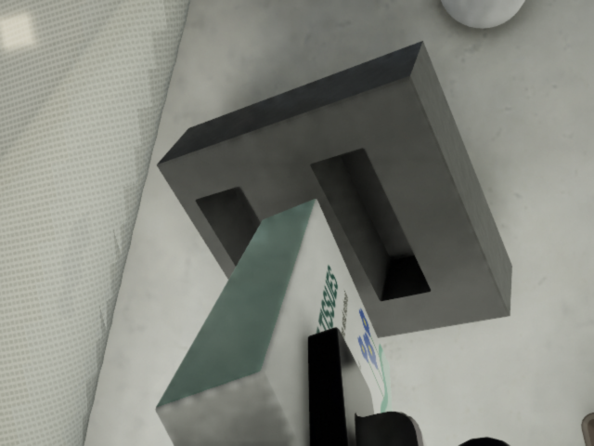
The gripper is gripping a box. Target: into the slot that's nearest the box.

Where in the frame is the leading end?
[327, 294]
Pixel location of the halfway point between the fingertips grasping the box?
[284, 383]
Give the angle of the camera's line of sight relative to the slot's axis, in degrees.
37
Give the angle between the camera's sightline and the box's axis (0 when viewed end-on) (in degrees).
22
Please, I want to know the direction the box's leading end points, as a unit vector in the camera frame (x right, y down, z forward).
[0.10, -0.27, 0.96]
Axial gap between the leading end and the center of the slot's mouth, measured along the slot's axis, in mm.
37 mm
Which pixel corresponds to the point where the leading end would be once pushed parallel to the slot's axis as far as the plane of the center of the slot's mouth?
[350, 232]
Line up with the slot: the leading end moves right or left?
Right
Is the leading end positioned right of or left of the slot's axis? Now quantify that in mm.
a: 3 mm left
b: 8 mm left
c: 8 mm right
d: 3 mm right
b
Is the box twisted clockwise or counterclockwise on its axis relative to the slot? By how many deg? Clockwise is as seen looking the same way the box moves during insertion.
0°
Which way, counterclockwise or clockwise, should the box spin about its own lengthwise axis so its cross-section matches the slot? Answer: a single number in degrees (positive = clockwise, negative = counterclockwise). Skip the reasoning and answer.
0
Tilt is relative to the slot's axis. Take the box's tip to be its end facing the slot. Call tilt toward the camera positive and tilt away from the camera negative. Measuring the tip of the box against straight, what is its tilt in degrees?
-22°
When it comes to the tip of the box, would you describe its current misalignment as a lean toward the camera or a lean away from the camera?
Away
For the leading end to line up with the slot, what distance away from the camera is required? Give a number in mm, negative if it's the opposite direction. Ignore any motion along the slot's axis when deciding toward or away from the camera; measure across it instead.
-4
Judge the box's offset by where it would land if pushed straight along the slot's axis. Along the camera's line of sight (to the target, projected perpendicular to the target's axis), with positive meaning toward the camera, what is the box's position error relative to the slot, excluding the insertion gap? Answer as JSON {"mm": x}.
{"mm": -4}
